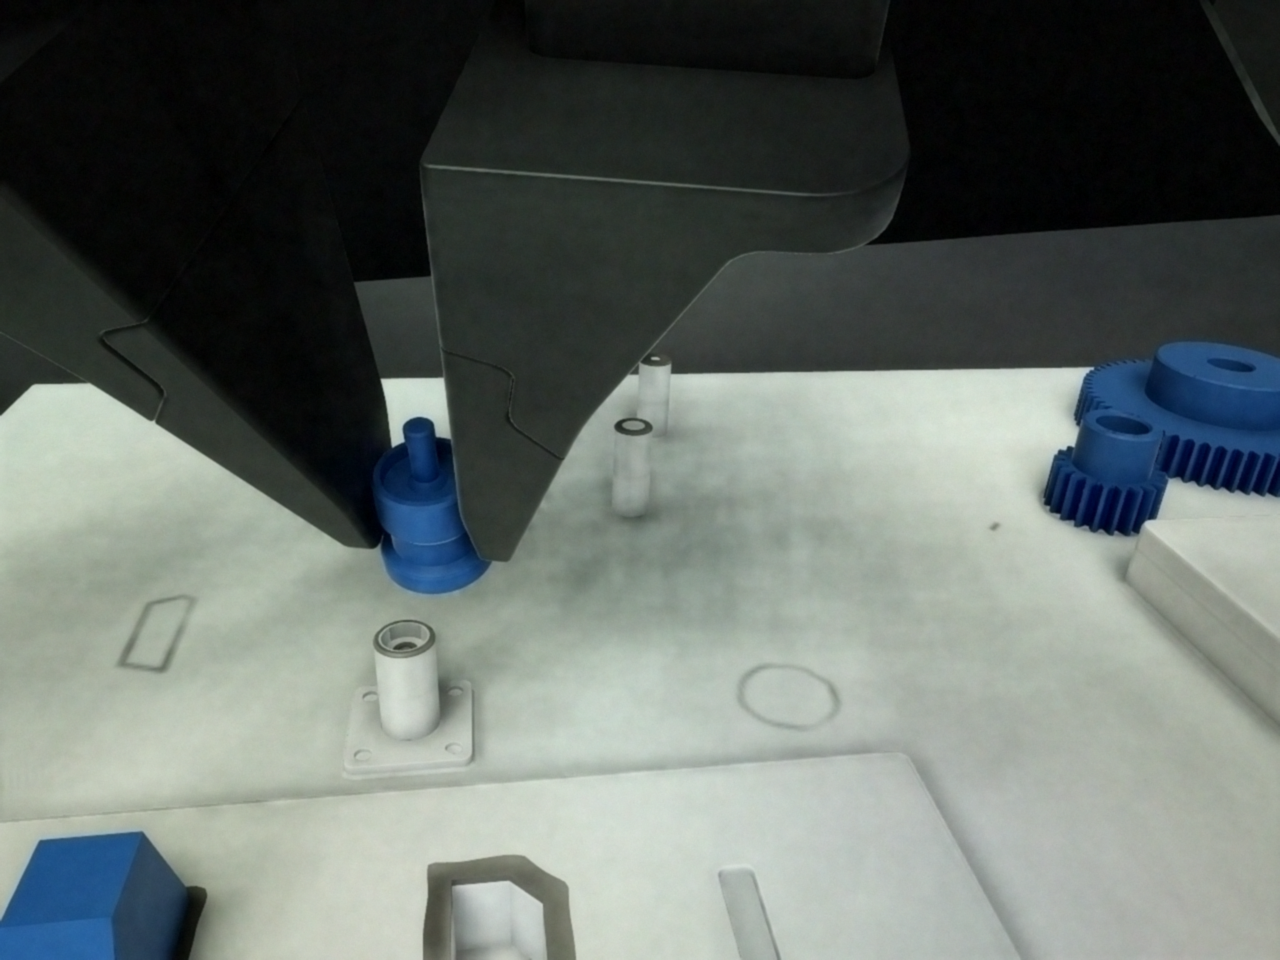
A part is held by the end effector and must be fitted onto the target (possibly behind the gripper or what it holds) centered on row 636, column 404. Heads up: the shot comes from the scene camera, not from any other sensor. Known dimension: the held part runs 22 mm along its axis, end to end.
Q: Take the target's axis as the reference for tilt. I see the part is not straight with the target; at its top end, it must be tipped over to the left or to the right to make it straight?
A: It must be tipped to the right.
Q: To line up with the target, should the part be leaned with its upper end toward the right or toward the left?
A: Its upper end should be leaned toward the right.
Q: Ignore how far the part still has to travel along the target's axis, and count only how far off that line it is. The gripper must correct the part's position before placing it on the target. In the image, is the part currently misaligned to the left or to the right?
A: To the right
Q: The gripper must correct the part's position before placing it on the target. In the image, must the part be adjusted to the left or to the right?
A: To the left
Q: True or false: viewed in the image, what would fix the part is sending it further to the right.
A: False
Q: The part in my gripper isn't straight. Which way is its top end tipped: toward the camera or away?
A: Toward the camera.
